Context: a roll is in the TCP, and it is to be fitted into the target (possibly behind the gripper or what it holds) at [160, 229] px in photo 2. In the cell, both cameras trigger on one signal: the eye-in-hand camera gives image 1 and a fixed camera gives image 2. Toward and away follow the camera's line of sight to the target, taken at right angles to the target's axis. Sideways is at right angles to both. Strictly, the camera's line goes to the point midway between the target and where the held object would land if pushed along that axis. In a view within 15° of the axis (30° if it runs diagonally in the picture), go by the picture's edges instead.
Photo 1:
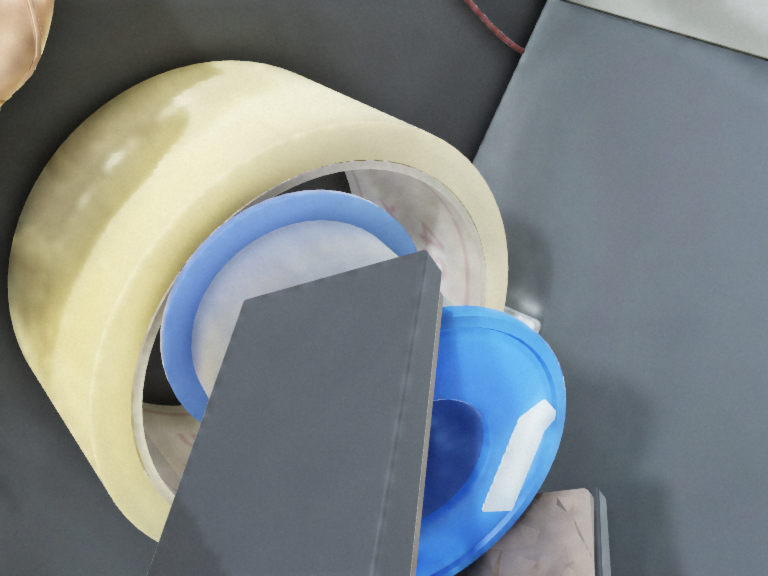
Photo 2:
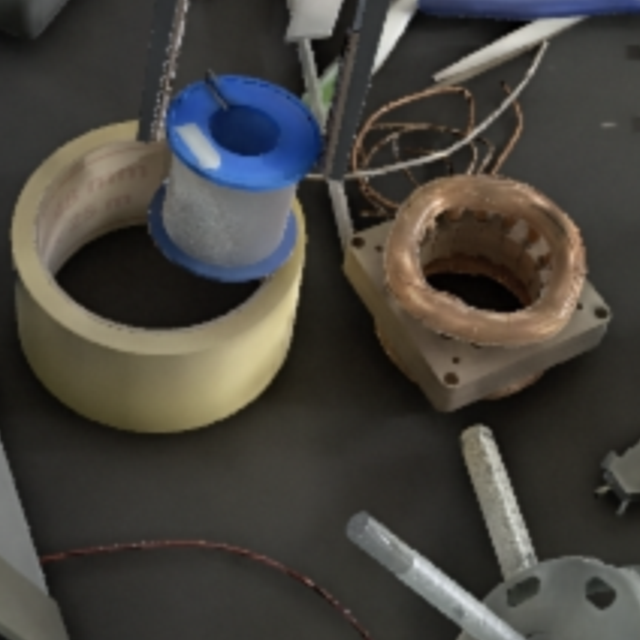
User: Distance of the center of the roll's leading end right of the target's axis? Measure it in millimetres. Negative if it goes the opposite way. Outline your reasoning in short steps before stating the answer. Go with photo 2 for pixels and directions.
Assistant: Leading end at (222, 225), target at (160, 229)
Gap along the axis ≈ 7.5 mm
Pushed straight in, it lands at (221, 238)
Its miss has a component of 61.5 px right
Scale that way ≈ 3.02 px/mm
Offset = 61.5 / 3.02 = 20.4 mm
So: 20.4
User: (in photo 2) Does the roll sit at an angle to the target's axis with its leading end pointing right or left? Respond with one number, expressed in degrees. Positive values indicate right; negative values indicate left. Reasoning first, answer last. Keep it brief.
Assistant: Leading end at (222, 225)
30 mm back along its center line: (237, 161)
If it were straight, that would be at (228, 168)
The difference has a component of 8.8 px right
At about 3.17 px/mm, that's 8.8 / 3.17 = 2.8 mm
Its rear end leans asin(2.8 / 30) = 5° that way, so its leading end points left
So: -5
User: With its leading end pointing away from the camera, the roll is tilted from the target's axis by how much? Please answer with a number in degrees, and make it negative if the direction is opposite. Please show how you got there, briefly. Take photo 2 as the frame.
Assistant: Leading end at (222, 225)
30 mm back along its center line: (237, 161)
If it were straight, that would be at (228, 168)
The difference has a component of 7.8 px farther from the camera
At about 2.44 px/mm, that's 7.8 / 2.44 = 3.2 mm
Its rear end leans asin(3.2 / 30) = 6° that way, so its leading end points closer to the camera
So: -6
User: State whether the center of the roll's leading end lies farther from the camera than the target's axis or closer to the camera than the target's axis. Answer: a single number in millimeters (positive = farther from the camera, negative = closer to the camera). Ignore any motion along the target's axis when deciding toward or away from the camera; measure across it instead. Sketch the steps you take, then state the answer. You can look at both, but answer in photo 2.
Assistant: Photo 2: leading end at (222, 225), target at (160, 229)
Photo 1: leading end at (298, 319), target at (331, 358)
Let g be the gap along the axis, d the offset away from photo 2's camera, and s the offset to the right in photo 2
s ≈ 20.4 mm
In photo 2 it looks 2.5 mm out along the axis: 0.6 g + 0.8 d - 0.02 s = 2.5
In photo 1 it looks -1.3 mm across the axis (down is positive): 1.0 d + 0.03 s = -1.3
Solving: g = 7.4 mm, d = -1.9 mm
So: -1.9
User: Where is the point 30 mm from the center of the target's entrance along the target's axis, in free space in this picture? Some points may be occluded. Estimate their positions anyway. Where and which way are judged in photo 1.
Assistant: (422, 438)
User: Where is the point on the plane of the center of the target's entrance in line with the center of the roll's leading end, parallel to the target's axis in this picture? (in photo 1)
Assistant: (277, 302)
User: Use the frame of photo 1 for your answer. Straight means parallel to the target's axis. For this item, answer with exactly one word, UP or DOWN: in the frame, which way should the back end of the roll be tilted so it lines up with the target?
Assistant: UP
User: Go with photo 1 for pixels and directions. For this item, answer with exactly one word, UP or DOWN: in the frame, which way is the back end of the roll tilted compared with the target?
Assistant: DOWN
